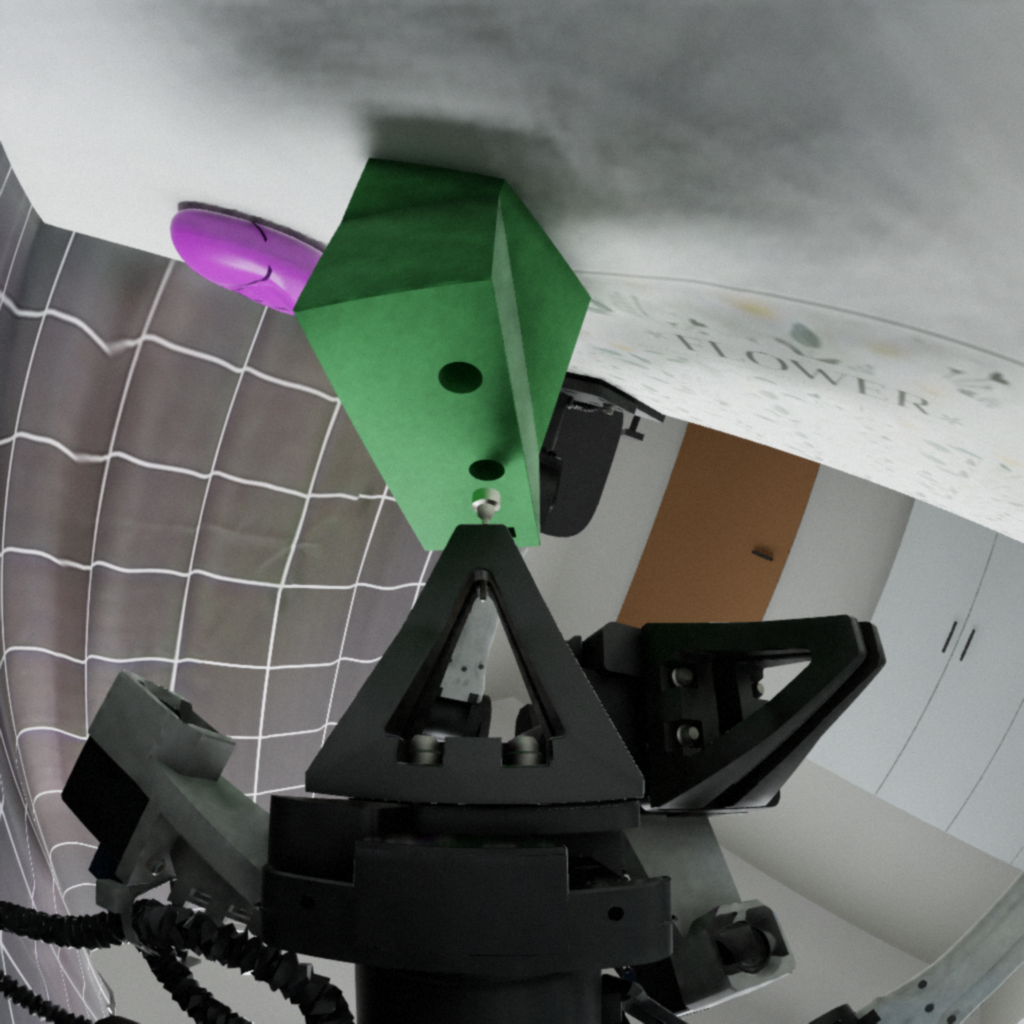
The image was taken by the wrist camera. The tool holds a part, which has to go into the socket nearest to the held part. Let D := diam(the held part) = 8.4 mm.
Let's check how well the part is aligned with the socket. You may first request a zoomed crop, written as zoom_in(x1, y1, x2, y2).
zoom_in(420, 430, 520, 530)
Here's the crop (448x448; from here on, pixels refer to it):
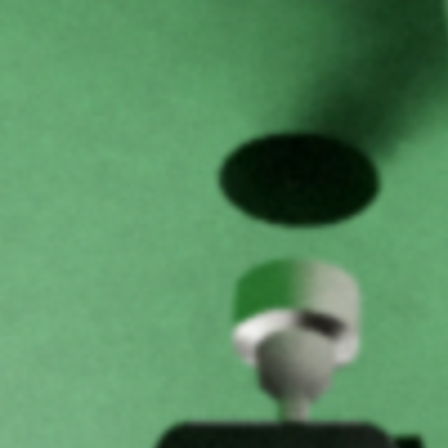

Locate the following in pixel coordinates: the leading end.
(297, 293)

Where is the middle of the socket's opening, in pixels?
(299, 181)

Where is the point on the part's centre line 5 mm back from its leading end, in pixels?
(295, 356)

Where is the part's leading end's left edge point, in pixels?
(235, 290)

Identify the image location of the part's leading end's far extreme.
(295, 326)

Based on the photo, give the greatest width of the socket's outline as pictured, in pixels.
161

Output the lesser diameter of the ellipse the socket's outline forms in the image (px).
95

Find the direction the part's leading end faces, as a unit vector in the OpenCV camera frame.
[0.00, -0.85, 0.52]

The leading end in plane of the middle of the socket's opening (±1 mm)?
No

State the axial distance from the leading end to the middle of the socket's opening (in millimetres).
8.2

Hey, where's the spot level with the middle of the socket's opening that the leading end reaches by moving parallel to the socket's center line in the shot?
(302, 194)

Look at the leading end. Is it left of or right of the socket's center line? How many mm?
0.3 mm right

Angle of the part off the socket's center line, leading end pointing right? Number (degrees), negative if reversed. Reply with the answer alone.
-1

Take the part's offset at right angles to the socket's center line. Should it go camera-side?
Yes.

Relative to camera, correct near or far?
Near
